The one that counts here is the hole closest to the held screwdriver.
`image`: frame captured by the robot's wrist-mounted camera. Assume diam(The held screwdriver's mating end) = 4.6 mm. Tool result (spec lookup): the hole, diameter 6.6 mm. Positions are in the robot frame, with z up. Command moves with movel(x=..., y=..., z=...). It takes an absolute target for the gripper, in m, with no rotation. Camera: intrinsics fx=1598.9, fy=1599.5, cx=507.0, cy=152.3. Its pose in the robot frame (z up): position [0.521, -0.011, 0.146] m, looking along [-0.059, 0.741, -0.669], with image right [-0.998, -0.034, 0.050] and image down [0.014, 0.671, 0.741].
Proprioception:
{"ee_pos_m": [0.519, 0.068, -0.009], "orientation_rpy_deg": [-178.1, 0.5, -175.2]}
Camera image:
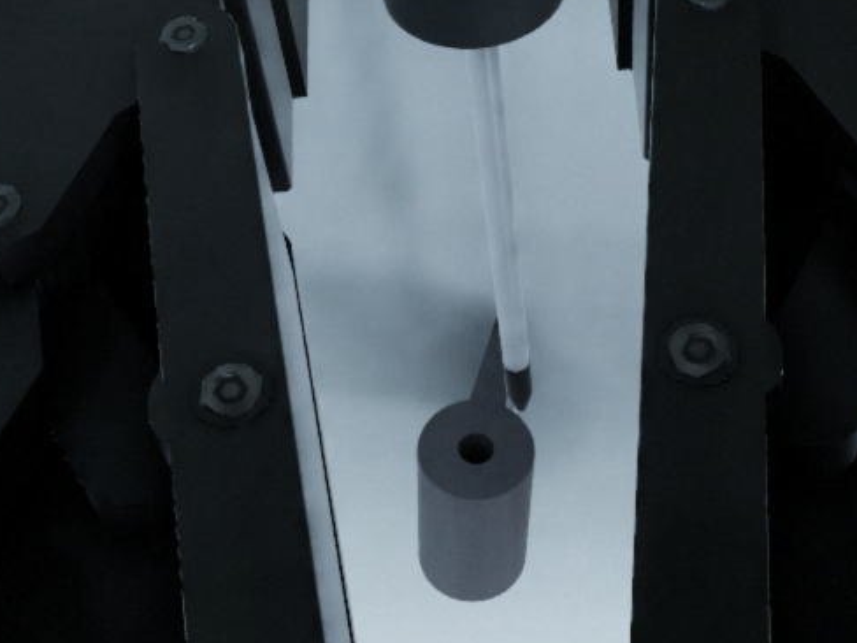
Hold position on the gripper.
movel(x=0.519, y=0.068, z=-0.009)
